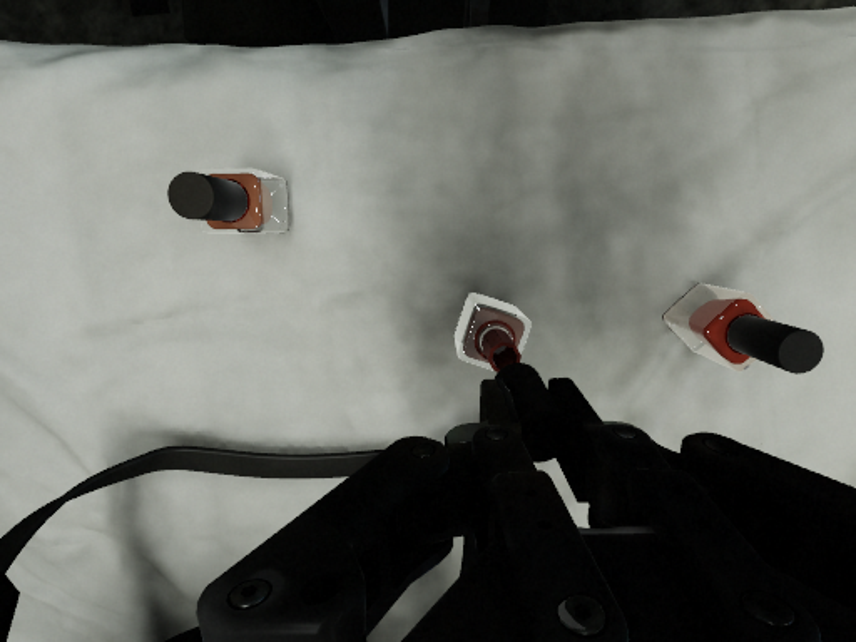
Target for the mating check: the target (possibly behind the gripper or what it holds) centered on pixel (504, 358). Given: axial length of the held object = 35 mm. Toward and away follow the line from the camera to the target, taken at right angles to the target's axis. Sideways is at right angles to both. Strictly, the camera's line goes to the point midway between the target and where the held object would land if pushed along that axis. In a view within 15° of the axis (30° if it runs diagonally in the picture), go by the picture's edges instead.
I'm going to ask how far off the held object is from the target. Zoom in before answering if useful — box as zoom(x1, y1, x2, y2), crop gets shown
zoom(430, 280, 610, 460)
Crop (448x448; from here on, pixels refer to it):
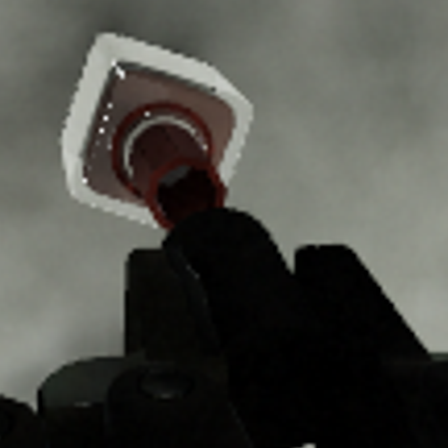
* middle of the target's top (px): (186, 196)
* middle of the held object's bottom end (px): (216, 262)
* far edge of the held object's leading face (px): (242, 310)
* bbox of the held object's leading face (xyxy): [156, 206, 276, 317]
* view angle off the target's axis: 16°
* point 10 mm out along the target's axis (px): (195, 212)
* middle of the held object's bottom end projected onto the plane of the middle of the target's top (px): (195, 225)
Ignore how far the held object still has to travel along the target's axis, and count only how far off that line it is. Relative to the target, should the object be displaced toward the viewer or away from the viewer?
Toward the viewer
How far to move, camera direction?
5 mm toward the camera.
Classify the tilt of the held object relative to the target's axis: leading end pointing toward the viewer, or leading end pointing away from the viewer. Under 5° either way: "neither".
toward
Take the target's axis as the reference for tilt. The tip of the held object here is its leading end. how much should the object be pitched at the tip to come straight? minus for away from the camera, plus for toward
-8°
